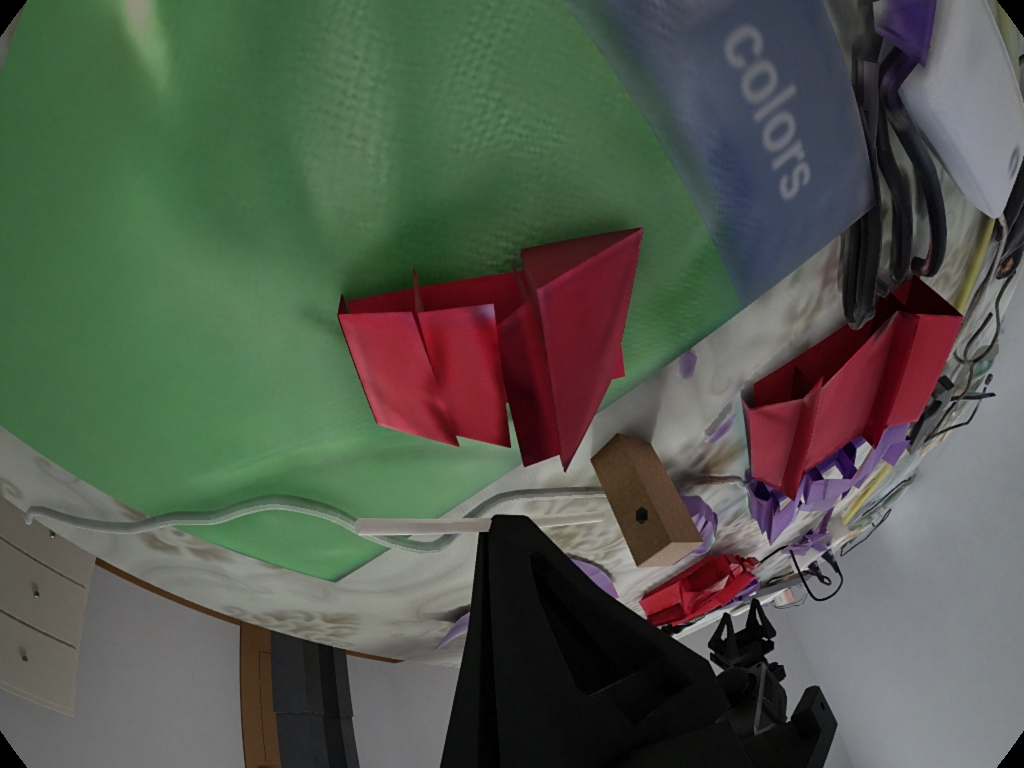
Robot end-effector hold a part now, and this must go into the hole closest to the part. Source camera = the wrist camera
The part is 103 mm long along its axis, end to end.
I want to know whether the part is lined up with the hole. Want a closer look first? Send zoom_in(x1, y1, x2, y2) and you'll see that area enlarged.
zoom_in(520, 480, 670, 630)
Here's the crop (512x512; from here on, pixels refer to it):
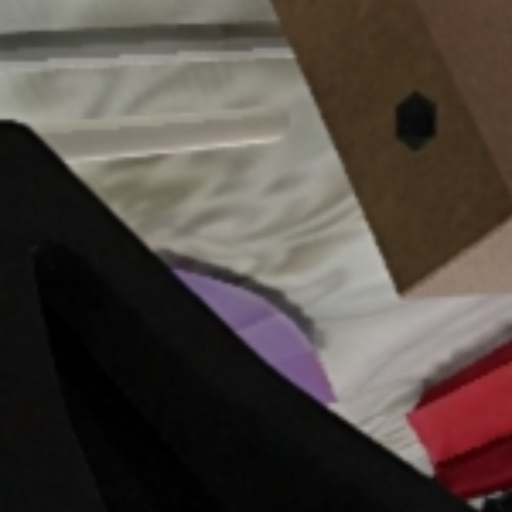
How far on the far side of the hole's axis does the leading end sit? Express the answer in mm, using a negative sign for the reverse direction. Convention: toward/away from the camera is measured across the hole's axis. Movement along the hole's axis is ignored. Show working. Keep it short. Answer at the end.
Leading end at (279, 122), hole at (415, 121)
Gap along the axis ≈ 14.3 mm
Pushed straight in, it lands at (354, 130)
Its miss has a component of 59.8 px away from the camera
Scale that way ≈ 6.31 px/mm
Offset = 59.8 / 6.31 = 9.5 mm
=> +9.5
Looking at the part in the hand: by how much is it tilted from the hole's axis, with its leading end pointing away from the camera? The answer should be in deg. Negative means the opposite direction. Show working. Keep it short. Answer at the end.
If it were straight, the part would be seen about 42° from end-on
It's seen about 33° from end-on
Its back end leans 42 - 33 = 9° towards the camera, so its leading end points away from the camera
=> +9
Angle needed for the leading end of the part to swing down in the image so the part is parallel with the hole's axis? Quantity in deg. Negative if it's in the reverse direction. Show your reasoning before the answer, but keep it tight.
Leading end at (279, 122)
30 mm back along its center line: (119, 137)
If it were straight, that would be at (88, 100)
The difference has a component of 32.3 px down in the image
At about 9.51 px/mm, that's 32.3 / 9.51 = 3.4 mm
Its back end leans asin(3.4 / 30) = 7° that way, so its leading end points up in the image
=> +7
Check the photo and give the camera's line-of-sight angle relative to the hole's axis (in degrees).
37 degrees
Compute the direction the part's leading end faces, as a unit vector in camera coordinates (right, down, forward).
[0.71, 0.19, 0.68]
